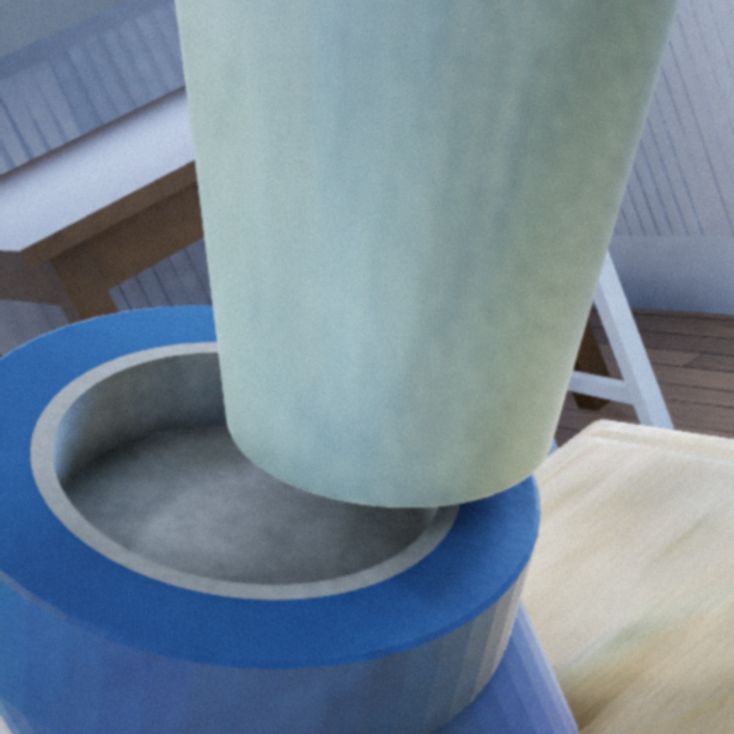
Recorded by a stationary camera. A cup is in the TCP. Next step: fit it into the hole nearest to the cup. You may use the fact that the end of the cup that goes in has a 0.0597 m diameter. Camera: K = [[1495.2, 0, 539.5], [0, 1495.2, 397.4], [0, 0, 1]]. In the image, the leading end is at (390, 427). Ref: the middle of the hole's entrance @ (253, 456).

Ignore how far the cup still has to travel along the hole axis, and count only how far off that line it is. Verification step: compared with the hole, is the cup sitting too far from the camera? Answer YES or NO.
YES
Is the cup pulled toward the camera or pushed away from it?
pushed
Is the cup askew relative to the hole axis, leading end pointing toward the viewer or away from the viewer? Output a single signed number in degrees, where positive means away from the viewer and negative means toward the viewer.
-6
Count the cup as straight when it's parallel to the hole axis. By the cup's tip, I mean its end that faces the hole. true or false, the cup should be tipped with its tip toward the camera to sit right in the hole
false
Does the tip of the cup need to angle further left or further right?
Further left
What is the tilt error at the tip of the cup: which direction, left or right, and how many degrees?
Right, 6°
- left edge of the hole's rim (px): (58, 424)
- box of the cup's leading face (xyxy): [226, 356, 550, 511]
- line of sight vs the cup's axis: 62°
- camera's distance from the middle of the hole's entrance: 25.8 cm
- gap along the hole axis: 6.5 mm
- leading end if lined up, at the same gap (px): (258, 426)
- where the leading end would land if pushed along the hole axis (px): (384, 457)
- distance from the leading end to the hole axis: 22.9 mm
